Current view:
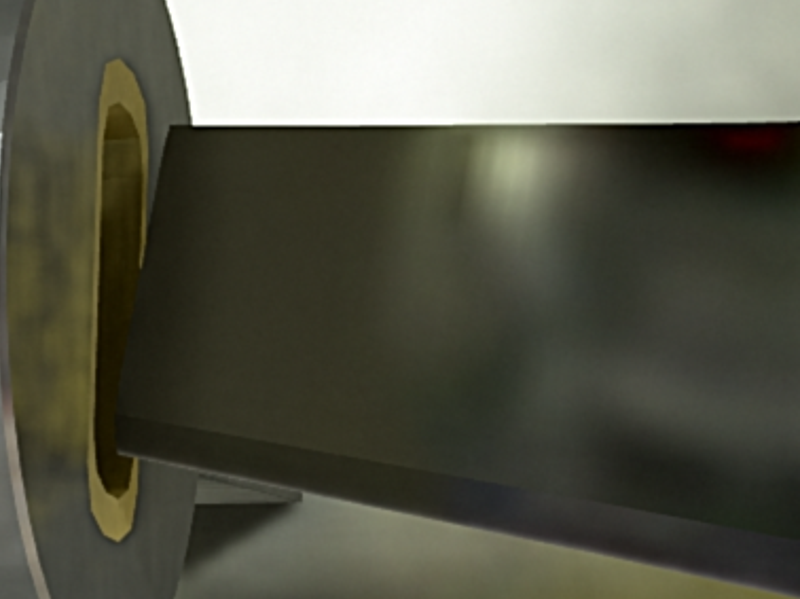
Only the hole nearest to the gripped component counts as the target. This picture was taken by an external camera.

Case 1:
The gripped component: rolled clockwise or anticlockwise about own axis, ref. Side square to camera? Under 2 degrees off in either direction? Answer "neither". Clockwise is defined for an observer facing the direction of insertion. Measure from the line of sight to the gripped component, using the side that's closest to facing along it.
clockwise
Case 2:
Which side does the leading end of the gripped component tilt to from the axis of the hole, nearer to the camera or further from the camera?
nearer
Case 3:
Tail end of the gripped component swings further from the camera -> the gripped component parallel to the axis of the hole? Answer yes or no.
no
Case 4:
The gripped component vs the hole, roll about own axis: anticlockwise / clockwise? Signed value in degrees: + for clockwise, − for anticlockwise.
15
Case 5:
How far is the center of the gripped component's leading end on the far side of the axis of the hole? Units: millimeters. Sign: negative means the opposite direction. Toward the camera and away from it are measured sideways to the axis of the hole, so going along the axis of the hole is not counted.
0
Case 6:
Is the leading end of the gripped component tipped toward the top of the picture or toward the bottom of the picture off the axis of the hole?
up
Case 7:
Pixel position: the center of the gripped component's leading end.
(145, 290)
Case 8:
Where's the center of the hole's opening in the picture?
(118, 301)
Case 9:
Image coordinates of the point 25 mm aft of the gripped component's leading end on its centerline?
(460, 321)
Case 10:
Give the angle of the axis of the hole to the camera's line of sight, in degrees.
75
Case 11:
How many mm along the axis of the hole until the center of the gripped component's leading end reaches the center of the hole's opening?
2 mm
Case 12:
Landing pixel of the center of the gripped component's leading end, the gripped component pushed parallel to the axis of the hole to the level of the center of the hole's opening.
(119, 291)
